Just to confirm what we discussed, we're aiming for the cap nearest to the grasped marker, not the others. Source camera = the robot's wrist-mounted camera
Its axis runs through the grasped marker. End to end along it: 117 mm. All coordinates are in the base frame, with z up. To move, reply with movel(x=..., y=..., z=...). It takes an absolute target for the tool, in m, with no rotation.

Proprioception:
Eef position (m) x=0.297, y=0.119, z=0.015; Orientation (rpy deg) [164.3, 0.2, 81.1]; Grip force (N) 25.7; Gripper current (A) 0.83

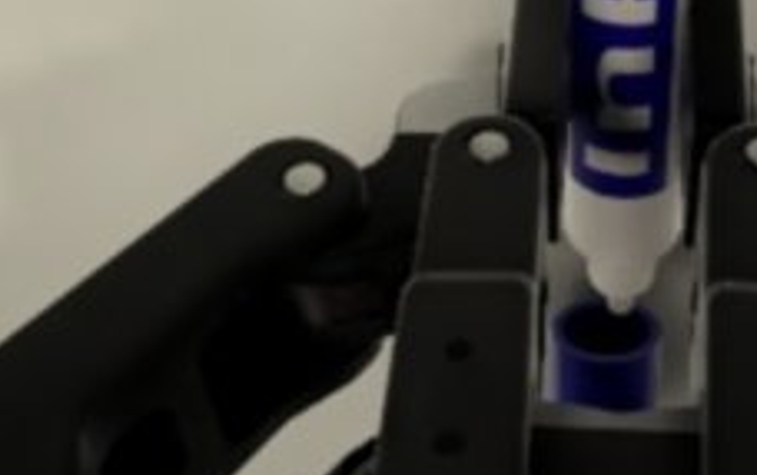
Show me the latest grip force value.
25.7 N
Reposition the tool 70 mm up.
movel(x=0.297, y=0.119, z=0.085)
